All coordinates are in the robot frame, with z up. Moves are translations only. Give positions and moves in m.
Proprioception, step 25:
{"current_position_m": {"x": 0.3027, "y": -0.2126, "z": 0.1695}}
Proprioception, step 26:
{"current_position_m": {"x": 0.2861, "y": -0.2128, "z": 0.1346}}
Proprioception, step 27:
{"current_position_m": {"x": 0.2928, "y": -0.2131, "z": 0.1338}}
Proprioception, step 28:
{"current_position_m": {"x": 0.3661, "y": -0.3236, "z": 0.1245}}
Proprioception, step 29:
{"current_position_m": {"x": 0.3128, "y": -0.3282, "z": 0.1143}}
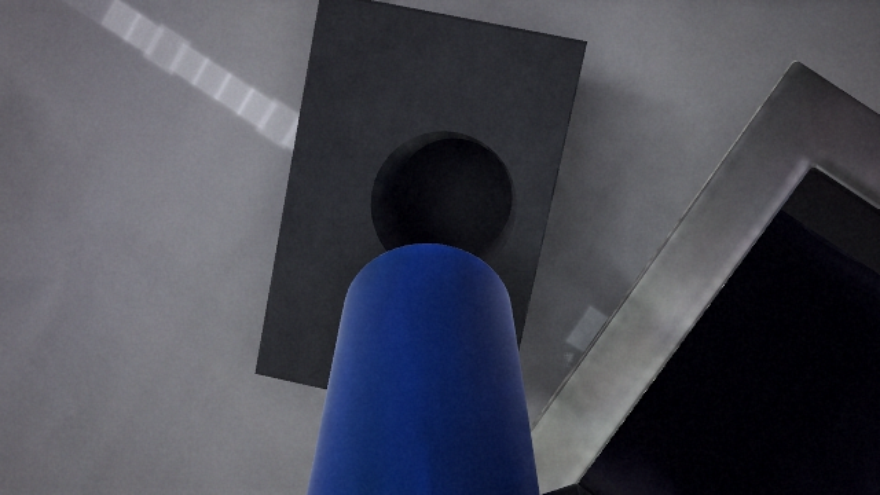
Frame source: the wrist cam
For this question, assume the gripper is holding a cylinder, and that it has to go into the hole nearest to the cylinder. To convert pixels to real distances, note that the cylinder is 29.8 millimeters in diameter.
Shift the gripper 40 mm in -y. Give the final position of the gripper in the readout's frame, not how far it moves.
{"x": 0.3128, "y": -0.3682, "z": 0.1143}
